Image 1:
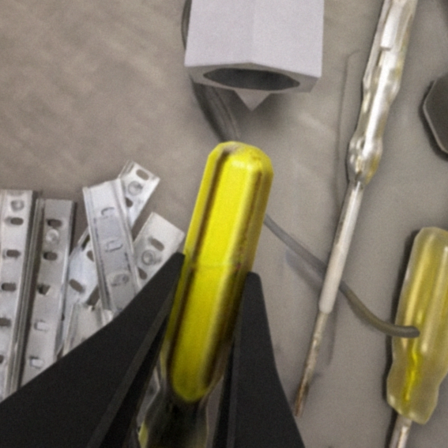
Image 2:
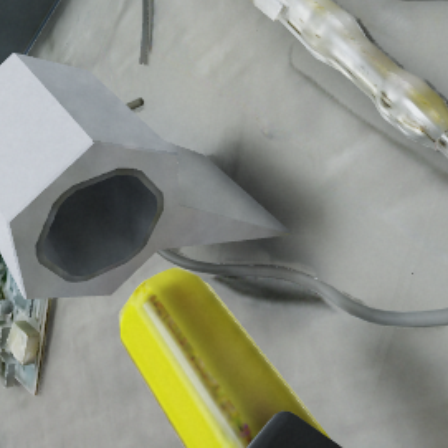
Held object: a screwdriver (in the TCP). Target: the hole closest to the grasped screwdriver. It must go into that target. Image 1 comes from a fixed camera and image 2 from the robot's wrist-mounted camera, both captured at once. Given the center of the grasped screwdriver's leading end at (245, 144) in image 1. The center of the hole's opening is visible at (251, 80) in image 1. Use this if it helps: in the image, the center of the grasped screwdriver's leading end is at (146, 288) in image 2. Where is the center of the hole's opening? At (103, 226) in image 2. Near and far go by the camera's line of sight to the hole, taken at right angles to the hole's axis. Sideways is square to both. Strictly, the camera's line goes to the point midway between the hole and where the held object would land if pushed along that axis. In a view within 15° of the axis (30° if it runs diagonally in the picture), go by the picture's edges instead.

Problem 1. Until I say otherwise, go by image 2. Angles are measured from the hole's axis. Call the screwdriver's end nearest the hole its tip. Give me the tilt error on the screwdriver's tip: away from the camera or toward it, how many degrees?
Toward the camera, 14°

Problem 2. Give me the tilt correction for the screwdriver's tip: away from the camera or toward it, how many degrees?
Away from the camera, 14°

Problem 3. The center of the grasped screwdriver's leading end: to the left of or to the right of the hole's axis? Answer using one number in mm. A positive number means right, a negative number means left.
-0.6
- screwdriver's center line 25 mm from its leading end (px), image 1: (225, 230)
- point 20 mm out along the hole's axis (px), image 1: (245, 147)
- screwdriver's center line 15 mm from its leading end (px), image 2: (195, 355)
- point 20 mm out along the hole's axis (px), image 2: (151, 289)
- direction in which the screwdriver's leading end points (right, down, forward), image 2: [-0.58, -0.61, 0.54]
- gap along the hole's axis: 19.4 mm
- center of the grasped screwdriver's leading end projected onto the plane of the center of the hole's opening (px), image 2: (100, 227)
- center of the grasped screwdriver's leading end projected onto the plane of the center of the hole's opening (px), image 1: (250, 79)

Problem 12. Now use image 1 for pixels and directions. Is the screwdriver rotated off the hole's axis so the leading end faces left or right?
right

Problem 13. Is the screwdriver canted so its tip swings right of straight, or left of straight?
Right
